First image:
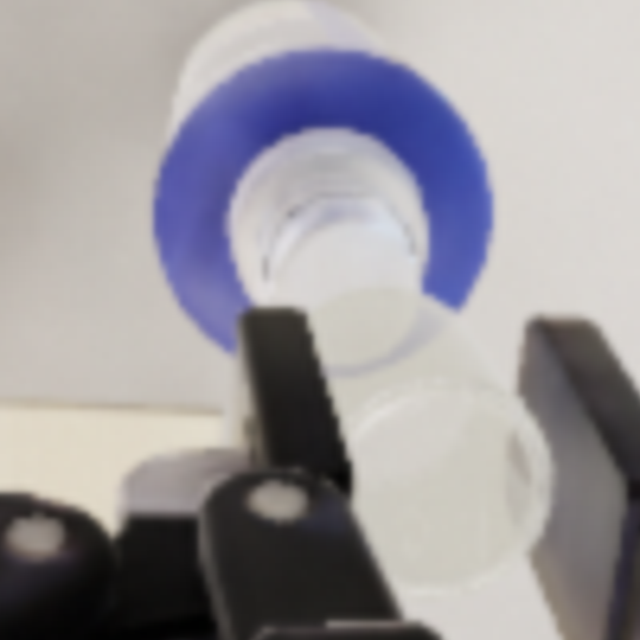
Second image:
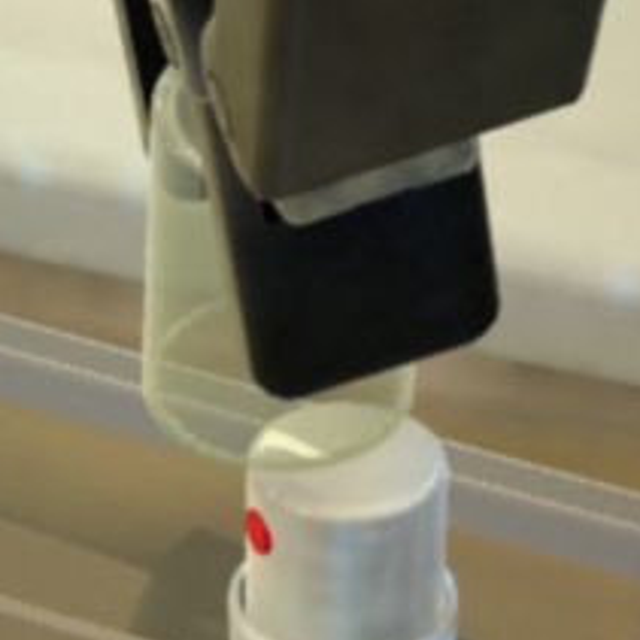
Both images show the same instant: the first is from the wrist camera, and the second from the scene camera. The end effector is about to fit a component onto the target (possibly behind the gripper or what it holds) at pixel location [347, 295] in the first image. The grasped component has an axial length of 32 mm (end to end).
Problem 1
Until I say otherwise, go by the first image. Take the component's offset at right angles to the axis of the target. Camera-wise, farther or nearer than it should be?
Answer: Farther

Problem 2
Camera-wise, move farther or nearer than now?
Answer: Nearer

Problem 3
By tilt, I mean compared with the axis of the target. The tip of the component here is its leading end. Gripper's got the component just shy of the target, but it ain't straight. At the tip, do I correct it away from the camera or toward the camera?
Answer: Away

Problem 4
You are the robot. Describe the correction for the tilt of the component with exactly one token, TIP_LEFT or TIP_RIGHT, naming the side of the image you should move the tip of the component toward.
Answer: TIP_RIGHT

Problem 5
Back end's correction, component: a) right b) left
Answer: b
